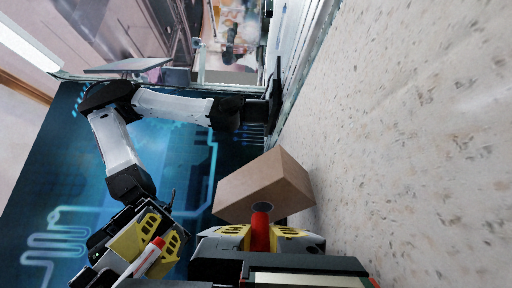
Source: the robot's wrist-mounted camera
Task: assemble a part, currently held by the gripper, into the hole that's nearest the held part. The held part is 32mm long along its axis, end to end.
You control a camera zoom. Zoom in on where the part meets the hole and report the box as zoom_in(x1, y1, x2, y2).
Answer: zoom_in(200, 180, 300, 280)
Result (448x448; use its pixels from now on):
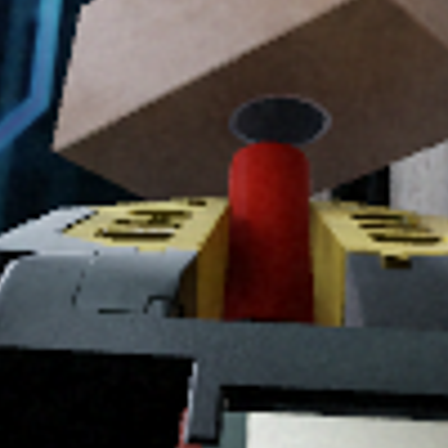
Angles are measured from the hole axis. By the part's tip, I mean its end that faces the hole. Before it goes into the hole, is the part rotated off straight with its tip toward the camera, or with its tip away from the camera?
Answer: It's rotated with its tip away from the camera.
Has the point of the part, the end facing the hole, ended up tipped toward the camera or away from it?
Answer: Away from it
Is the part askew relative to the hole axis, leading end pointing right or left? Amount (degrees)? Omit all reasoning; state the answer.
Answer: 1.4° right
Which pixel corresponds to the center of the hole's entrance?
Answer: (279, 122)
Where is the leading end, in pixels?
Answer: (270, 165)
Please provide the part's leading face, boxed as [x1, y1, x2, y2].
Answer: [231, 141, 310, 189]
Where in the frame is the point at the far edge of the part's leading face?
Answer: (271, 189)
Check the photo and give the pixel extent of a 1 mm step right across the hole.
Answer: 4.9
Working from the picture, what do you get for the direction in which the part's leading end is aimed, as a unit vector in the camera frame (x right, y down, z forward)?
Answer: [0.04, -0.57, 0.82]
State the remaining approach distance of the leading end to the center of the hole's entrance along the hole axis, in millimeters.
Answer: 10.1 mm
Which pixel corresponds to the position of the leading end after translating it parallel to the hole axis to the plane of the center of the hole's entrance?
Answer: (270, 119)
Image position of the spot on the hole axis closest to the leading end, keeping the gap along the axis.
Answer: (280, 168)
